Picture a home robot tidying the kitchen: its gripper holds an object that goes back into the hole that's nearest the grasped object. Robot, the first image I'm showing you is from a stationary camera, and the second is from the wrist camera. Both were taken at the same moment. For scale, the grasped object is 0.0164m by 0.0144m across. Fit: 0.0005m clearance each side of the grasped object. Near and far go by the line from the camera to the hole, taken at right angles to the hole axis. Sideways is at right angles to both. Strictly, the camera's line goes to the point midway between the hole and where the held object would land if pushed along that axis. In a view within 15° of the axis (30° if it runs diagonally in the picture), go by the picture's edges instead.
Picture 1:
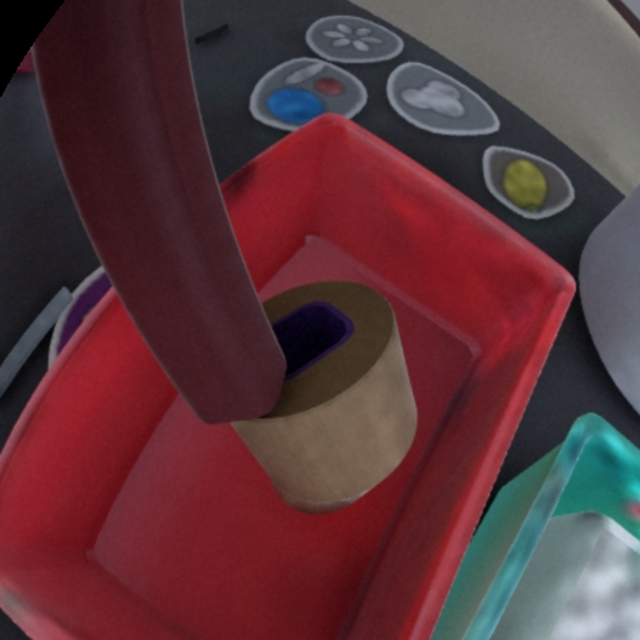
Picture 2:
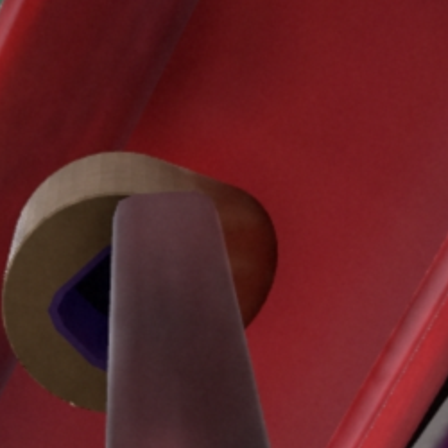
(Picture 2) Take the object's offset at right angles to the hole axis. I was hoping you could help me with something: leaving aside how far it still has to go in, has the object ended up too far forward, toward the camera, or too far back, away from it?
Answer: forward
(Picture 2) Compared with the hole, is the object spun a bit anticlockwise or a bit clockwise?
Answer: clockwise
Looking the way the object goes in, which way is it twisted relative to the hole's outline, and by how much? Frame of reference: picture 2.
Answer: Clockwise, 40°
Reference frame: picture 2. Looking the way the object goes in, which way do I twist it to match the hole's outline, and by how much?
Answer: Counterclockwise, 40°
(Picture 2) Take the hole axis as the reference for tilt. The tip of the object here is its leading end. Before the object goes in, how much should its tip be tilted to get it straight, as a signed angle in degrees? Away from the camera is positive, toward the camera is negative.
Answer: -2°
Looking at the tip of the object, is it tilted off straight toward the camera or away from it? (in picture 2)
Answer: Away
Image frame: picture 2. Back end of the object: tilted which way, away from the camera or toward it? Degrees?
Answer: Toward the camera, 2°
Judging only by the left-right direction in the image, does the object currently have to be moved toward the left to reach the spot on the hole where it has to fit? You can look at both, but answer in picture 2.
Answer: Yes
